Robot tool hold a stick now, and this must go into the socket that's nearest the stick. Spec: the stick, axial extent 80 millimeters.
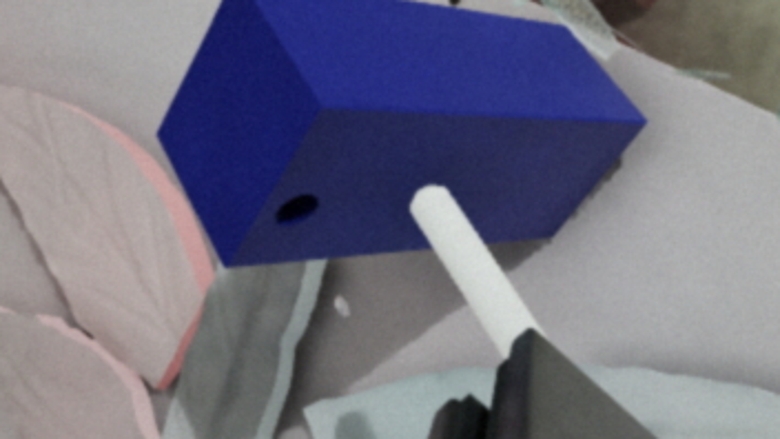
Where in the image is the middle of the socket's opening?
(297, 210)

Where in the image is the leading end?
(424, 194)

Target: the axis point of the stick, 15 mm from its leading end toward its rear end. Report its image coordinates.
(470, 263)

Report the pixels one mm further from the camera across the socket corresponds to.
3.2

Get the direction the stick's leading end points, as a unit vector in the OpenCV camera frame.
[-0.51, -0.72, 0.47]

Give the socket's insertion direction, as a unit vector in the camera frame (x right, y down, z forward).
[-0.52, -0.71, 0.47]

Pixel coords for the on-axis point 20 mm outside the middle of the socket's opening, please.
(350, 302)

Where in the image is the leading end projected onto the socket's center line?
(327, 262)

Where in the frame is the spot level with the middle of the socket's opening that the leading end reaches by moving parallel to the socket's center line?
(391, 144)

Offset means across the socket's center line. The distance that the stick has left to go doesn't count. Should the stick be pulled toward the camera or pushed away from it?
pushed

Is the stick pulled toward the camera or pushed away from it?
pulled

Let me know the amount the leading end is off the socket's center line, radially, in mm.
19 mm
